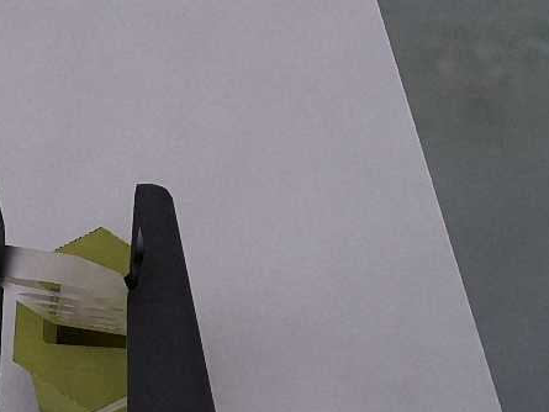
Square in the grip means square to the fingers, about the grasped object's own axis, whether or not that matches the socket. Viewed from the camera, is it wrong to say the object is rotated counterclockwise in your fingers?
Yes

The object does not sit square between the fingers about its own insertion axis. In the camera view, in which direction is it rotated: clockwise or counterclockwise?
Clockwise

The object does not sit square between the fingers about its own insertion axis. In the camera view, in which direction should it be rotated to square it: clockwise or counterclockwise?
Counterclockwise

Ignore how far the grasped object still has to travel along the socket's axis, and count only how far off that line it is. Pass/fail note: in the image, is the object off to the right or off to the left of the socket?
Off to the right

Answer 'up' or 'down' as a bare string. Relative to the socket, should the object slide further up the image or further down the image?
down

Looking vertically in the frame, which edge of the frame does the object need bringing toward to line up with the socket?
The bottom edge

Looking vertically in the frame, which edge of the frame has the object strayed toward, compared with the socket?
The top edge

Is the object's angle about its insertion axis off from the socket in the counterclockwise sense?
No.
